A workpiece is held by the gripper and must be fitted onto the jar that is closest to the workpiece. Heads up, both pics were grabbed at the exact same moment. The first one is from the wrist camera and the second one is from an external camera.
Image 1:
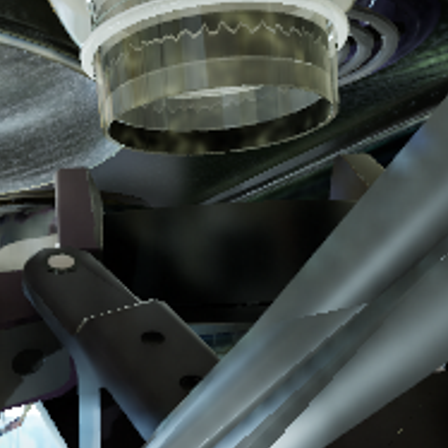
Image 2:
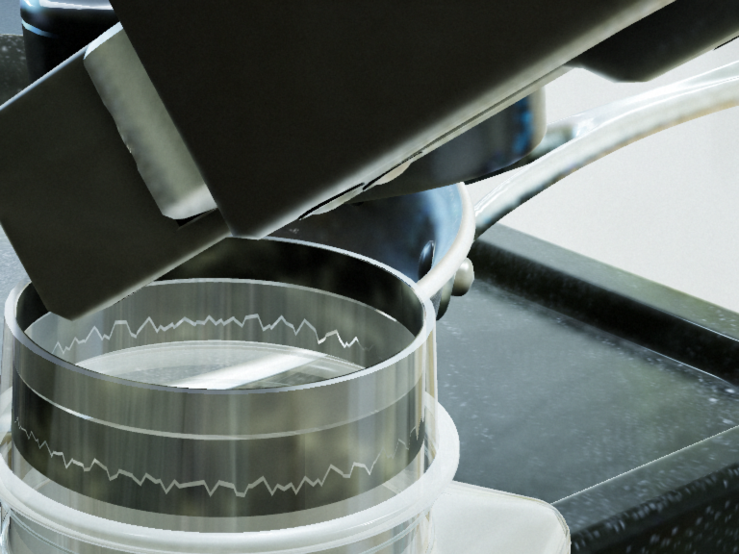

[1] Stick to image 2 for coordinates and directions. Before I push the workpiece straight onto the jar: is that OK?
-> No. Tilt the workpiece's tail end 6 deg right and 4 deg to the near side, pivoting on its leading end. Move the workpiece 8 mm left and 3 mm to the far side. Then push it straight on.
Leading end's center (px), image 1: (226, 212)
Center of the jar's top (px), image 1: (217, 124)
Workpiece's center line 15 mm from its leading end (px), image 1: (231, 290)
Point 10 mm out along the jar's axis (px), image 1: (221, 170)
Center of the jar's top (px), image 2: (221, 305)
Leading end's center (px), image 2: (293, 145)
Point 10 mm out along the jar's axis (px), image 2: (223, 222)
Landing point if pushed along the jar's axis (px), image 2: (288, 318)
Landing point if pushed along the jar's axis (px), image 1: (217, 112)
